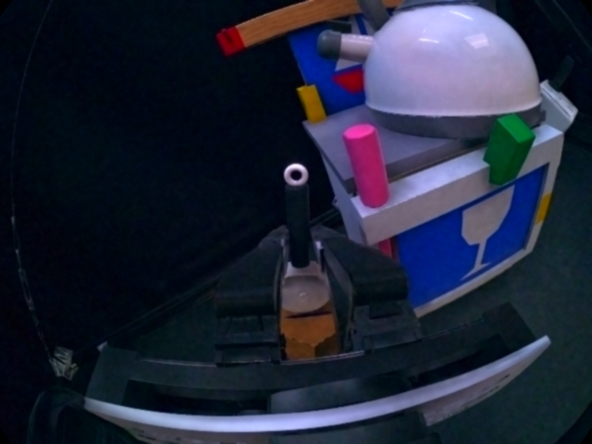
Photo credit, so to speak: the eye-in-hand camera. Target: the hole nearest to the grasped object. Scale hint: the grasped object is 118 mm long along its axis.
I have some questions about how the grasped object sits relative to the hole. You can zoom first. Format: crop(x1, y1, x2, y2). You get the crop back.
crop(180, 150, 400, 370)
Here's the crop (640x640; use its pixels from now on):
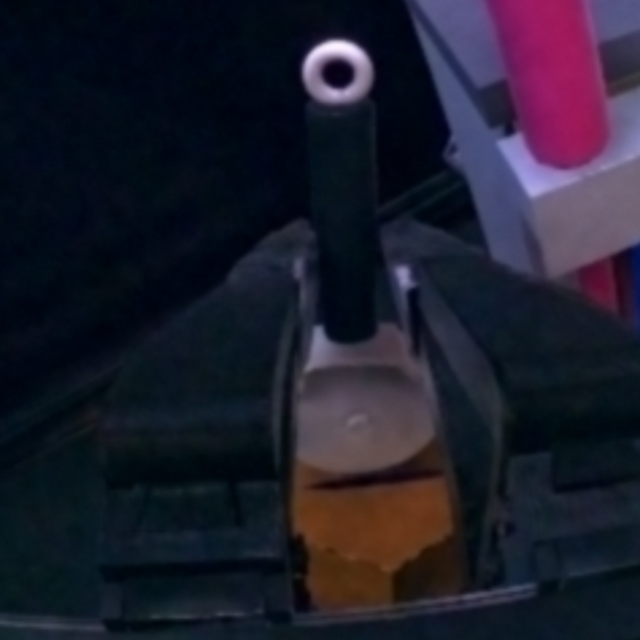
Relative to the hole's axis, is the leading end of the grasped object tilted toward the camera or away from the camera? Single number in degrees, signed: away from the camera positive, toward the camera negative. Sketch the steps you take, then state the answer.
Leading end at (361, 471)
50 mm back along its center line: (356, 334)
If it were straight, that would be at (353, 331)
The difference has a component of 3.4 px toward the camera
At about 2.76 px/mm, that's 3.4 / 2.76 = 1.2 mm
Its rear end leans asin(1.2 / 50) = 1° that way, so its leading end points away from the camera
Final answer: +1
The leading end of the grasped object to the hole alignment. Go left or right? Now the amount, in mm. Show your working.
Leading end at (361, 471), hole at (378, 480)
Gap along the axis ≈ 6.1 mm
Pushed straight in, it lands at (362, 485)
Its miss has a component of 15.6 px left
Scale that way ≈ 3.61 px/mm
Offset = 15.6 / 3.61 = 4.3 mm
Final answer: right, 4.3 mm
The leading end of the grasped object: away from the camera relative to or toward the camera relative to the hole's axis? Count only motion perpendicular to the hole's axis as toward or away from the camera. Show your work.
Leading end at (361, 471), hole at (378, 480)
Gap along the axis ≈ 6.1 mm
Pushed straight in, it lands at (362, 485)
Its miss has a component of 4.1 px toward the camera
Scale that way ≈ 2.73 px/mm
Offset = 4.1 / 2.73 = 1.5 mm
Final answer: toward
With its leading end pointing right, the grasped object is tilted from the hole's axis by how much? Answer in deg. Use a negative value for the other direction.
-1
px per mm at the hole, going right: 3.6
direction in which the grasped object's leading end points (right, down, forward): [0.05, 0.86, 0.51]
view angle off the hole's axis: 39°
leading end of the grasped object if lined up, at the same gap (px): (377, 466)
